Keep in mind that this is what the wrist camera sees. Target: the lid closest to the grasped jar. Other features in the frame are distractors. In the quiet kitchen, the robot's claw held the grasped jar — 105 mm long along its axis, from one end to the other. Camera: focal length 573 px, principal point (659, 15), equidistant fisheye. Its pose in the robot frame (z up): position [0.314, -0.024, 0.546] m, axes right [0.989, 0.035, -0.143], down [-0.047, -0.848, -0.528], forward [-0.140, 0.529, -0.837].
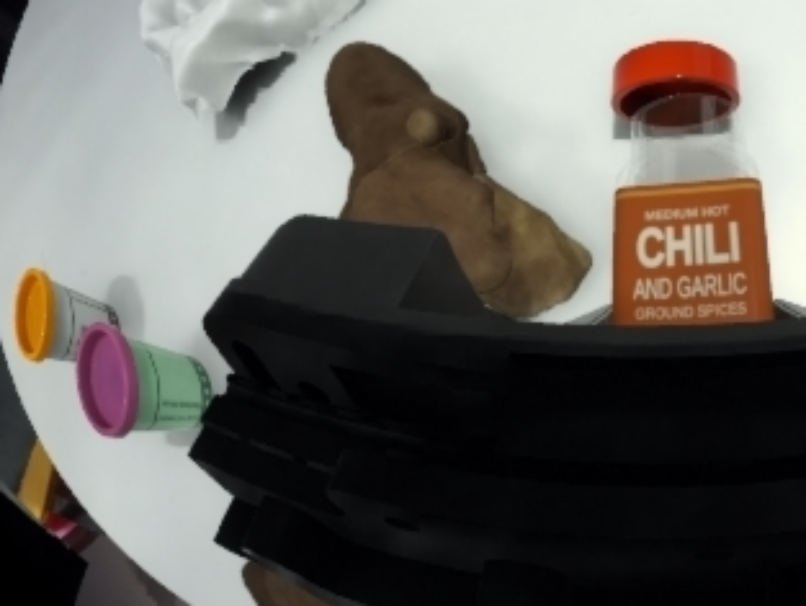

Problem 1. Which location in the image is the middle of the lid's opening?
(675, 105)
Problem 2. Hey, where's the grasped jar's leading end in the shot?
(687, 123)
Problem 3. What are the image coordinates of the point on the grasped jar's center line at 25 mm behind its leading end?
(691, 192)
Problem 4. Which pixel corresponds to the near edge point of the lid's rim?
(674, 80)
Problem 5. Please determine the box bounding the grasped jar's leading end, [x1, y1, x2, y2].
[631, 93, 744, 149]
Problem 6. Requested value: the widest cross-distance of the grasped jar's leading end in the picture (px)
113
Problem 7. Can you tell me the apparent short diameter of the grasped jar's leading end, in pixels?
56
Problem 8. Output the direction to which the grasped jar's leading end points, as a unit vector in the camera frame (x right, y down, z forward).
[-0.01, -0.76, 0.65]
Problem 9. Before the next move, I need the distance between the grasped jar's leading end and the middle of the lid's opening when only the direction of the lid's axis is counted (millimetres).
6.9
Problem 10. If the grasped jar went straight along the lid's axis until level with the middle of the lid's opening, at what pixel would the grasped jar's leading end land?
(687, 104)
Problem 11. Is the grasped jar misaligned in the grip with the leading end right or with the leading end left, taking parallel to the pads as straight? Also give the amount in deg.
0 degrees
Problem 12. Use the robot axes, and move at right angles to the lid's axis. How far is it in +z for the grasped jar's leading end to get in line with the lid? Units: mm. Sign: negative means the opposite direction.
0.6
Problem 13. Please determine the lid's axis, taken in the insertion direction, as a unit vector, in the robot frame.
[-0.04, 1.00, 0.00]
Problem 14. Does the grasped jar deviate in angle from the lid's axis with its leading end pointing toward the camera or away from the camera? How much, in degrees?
9 degrees away
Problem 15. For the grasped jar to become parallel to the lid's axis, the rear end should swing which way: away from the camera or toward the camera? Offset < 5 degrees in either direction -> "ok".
away
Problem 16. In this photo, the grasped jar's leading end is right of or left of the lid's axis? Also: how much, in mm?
3.9 mm right
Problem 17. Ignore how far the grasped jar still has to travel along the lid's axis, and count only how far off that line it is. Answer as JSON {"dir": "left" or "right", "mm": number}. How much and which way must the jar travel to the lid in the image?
{"dir": "left", "mm": 3.9}
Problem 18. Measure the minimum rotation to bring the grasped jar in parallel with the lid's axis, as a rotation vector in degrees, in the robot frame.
[8, 0, -1]
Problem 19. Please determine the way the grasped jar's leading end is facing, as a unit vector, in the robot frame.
[-0.07, 0.99, -0.14]
